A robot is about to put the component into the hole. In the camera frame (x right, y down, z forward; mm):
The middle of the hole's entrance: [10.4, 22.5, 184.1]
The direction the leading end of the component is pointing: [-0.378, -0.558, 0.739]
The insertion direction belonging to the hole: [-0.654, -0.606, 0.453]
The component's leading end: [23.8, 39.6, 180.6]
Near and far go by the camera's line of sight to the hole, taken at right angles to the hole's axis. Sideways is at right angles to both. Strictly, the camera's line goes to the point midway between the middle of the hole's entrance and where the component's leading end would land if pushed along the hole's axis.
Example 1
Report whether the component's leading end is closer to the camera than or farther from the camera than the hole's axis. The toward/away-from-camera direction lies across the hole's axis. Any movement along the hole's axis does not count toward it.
Farther

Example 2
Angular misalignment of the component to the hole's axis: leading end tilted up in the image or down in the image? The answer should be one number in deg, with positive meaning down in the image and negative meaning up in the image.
-10

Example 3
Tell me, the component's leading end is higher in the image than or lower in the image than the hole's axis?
Lower

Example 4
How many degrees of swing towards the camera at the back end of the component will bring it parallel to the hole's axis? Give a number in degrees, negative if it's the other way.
-21
